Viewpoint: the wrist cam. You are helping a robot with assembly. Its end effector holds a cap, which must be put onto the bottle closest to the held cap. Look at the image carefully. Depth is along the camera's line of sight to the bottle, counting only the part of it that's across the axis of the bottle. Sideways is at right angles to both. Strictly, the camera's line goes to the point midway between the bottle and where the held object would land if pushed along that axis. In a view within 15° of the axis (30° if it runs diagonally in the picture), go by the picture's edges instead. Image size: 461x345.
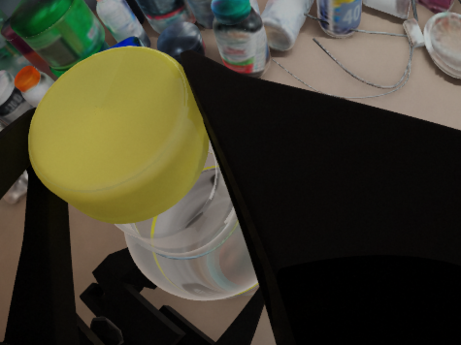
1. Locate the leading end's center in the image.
(130, 148)
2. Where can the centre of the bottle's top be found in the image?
(156, 175)
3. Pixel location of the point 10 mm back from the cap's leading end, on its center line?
(115, 128)
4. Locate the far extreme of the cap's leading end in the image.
(90, 110)
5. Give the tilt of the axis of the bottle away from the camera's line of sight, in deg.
30°
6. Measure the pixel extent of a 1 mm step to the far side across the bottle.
3.0
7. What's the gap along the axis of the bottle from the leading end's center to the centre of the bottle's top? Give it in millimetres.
12.2 mm
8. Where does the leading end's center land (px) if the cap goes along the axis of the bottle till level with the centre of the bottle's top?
(149, 165)
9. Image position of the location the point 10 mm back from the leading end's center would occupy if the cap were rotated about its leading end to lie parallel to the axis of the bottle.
(112, 131)
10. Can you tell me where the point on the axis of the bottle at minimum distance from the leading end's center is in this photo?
(138, 159)
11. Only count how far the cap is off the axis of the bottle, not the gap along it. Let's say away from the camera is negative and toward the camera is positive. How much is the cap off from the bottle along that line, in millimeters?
-4.1 mm
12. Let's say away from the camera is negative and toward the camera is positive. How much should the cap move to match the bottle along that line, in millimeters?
+4.1 mm
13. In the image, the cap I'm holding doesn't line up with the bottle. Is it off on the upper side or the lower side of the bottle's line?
upper
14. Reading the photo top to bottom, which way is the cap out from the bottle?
Toward the top
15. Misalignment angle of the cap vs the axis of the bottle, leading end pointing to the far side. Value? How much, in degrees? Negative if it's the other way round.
0
